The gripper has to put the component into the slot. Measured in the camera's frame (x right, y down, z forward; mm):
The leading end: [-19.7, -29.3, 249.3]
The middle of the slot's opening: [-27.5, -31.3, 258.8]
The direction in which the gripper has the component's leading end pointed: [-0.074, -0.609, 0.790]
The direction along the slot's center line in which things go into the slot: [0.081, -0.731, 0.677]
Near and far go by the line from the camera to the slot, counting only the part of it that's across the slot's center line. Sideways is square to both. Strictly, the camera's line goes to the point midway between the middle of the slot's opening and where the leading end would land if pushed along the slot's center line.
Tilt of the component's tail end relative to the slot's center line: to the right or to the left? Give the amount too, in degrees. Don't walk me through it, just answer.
right, 6.3°
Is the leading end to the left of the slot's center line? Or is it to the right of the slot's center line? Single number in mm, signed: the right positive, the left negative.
7
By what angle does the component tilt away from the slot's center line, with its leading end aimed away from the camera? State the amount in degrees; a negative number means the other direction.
11.4
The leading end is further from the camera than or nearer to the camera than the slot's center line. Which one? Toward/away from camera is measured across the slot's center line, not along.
nearer
